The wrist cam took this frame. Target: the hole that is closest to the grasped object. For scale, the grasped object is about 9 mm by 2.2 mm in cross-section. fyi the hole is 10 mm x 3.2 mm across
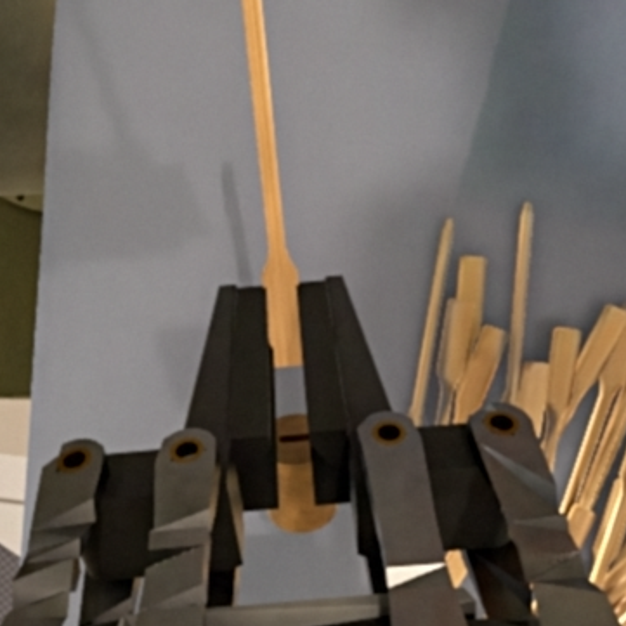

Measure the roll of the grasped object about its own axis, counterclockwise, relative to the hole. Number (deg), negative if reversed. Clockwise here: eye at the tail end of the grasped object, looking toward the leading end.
-1
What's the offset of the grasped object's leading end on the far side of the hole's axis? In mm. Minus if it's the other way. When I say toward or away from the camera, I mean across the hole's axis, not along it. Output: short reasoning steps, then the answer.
Leading end at [289, 363], hole at [295, 438]
Gap along the axis ≈ 25.5 mm
Pushed straight in, it lands at [295, 433]
Its miss has a component of 4.3 px away from the camera
Scale that way ≈ 2.31 px/mm
Offset = 4.3 / 2.31 = 1.9 mm
Final answer: +1.9
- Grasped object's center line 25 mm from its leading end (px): [280, 284]
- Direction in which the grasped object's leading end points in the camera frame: [0.08, 0.83, 0.55]
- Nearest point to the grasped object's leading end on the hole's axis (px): [289, 368]
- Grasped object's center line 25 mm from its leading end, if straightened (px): [281, 284]
